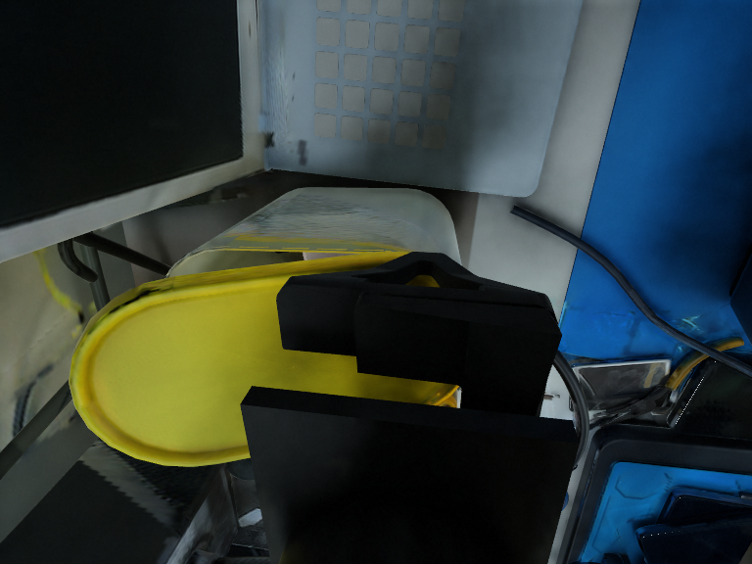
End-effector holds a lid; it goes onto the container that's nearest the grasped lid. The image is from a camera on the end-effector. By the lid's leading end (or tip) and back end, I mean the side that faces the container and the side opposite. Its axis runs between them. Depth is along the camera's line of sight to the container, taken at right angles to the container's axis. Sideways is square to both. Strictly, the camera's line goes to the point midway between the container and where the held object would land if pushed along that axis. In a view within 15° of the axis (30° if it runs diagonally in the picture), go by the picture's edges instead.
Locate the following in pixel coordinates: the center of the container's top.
[310, 325]
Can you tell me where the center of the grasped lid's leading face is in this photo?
[293, 356]
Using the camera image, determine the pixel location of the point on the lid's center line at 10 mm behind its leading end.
[295, 370]
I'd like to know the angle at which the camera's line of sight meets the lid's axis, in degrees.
35
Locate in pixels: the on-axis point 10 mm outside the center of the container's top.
[304, 336]
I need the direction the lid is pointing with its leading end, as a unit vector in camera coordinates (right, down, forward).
[-0.24, -0.43, 0.87]
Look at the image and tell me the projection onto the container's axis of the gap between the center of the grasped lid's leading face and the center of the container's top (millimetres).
32.4
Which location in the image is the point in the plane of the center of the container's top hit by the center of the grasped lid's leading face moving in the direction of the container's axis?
[313, 318]
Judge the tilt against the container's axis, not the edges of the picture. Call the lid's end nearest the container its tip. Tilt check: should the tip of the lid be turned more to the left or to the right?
right
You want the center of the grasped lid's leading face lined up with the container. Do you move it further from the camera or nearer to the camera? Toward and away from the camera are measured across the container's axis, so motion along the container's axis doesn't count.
Further
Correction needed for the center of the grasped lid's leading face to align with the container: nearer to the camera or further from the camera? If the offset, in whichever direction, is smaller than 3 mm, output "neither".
Further
